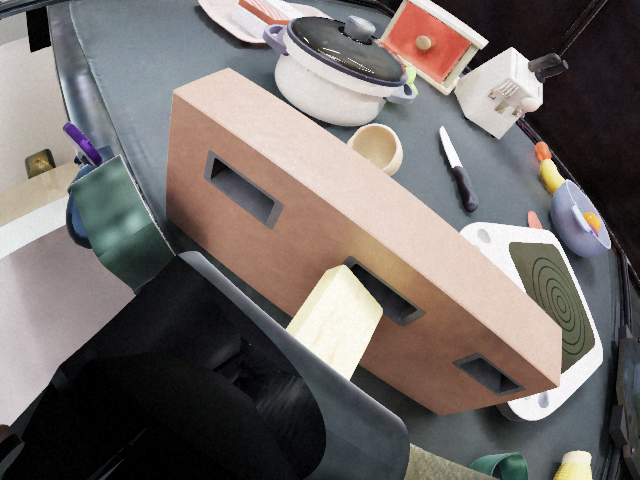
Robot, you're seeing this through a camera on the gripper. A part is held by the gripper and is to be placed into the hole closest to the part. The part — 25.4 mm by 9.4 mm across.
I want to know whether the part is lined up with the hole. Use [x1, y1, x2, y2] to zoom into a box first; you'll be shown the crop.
[250, 190, 470, 410]
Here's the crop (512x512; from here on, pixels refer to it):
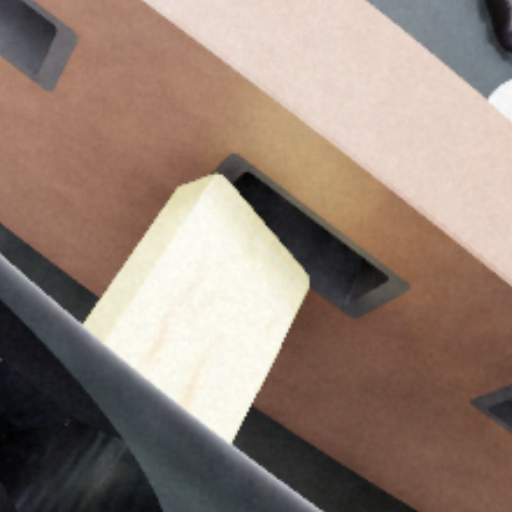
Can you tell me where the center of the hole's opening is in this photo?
x=299, y=242
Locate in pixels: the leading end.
x=248, y=231
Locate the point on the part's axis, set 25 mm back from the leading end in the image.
x=176, y=355
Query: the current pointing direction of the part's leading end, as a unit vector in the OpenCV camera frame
[0.47, -0.61, 0.64]
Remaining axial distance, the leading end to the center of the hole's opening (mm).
2.9 mm
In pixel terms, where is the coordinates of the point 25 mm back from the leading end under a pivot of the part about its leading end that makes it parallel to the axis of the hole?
x=176, y=355
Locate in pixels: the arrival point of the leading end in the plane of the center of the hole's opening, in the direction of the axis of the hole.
x=255, y=218
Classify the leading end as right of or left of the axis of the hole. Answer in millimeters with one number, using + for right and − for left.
-8.1
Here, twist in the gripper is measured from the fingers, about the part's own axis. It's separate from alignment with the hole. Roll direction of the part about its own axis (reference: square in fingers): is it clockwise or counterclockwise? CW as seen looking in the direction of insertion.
Clockwise
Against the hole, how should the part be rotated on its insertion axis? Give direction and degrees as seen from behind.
Anticlockwise 19°
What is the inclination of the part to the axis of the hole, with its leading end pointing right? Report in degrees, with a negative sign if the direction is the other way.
0
